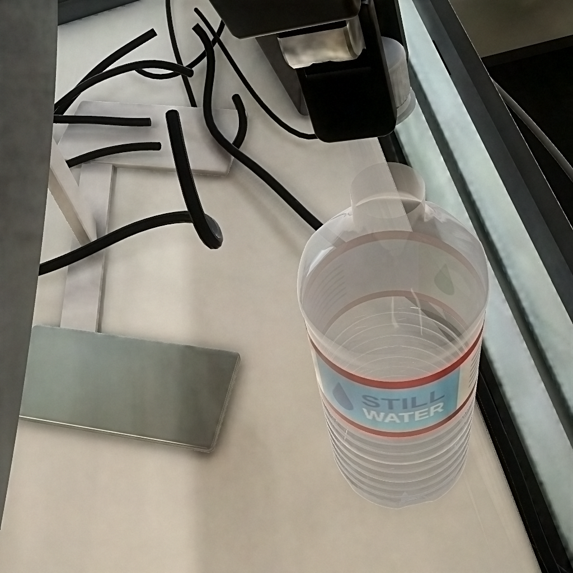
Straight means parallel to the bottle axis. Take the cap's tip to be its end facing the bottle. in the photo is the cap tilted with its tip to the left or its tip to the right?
right

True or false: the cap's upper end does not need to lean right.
false

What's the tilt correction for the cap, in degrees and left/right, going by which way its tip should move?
6.3° left

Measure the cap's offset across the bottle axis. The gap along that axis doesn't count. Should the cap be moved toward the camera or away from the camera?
toward the camera

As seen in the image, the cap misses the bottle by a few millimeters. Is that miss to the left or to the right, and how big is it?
To the left, 4 mm

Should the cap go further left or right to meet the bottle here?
right

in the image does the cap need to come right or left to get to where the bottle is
right

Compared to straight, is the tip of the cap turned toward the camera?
Yes

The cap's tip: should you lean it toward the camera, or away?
away
